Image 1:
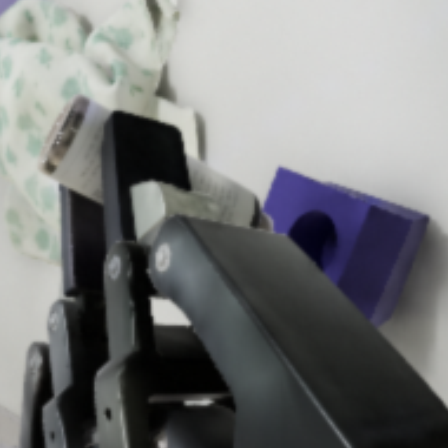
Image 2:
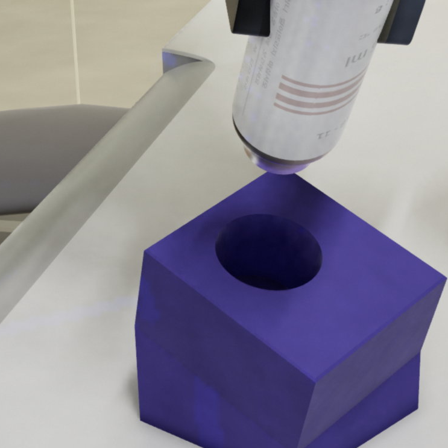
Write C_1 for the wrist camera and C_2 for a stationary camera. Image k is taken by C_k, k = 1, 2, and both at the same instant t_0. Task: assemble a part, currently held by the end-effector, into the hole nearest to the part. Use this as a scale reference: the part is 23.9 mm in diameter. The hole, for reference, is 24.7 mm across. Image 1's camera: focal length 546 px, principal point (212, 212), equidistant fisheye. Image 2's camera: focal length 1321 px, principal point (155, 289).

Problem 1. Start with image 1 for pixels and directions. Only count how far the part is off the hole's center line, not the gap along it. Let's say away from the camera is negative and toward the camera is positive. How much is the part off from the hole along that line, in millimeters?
+3.9 mm
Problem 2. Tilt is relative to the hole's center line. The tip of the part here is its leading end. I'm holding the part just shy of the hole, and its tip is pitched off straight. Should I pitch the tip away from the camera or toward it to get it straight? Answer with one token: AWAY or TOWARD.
AWAY
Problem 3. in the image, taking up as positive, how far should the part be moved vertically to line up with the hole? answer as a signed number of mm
+2.3 mm
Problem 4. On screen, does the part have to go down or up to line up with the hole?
Up
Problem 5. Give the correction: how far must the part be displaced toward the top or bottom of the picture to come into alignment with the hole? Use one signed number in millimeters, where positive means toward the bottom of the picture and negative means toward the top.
-2.3 mm
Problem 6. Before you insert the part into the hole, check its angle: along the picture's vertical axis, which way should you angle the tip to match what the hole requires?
Up
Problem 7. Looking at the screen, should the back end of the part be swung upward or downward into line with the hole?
downward
